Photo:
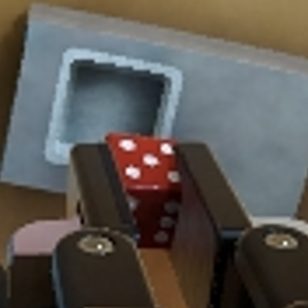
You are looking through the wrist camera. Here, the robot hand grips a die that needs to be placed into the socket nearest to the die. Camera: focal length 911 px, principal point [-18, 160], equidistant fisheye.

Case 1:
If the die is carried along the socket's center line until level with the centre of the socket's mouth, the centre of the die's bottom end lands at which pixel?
[129, 137]

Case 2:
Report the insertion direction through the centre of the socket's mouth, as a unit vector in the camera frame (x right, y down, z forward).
[0.08, -0.32, 0.94]

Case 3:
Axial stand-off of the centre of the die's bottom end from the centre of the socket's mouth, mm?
Can't tell exactly from this far: roughly 9 to 29 mm. A closer look would settle it.

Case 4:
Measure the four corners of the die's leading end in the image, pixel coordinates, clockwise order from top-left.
[105, 129], [184, 138], [164, 198], [88, 191]

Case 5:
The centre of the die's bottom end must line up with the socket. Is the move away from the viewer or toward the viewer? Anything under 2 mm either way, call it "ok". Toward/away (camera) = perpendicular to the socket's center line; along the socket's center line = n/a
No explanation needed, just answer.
Toward

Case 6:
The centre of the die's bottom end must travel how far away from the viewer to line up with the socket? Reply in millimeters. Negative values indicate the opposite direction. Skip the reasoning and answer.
-5.4

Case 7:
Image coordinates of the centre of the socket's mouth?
[113, 115]

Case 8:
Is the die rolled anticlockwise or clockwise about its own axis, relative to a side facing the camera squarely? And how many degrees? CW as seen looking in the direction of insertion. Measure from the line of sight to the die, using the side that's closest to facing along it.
Clockwise, 21.7 degrees

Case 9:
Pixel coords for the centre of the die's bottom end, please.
[135, 165]

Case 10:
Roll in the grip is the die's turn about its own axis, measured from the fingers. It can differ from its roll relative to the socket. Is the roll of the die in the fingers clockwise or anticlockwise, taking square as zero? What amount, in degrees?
Clockwise, 6.8 degrees

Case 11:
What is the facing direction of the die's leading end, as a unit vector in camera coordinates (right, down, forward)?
[0.00, -0.64, 0.77]

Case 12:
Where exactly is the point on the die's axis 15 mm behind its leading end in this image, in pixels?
[146, 219]

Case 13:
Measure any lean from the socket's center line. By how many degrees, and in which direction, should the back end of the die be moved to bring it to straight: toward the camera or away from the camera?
21.4°, toward the camera

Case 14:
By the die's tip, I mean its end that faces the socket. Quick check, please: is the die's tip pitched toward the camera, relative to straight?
Yes
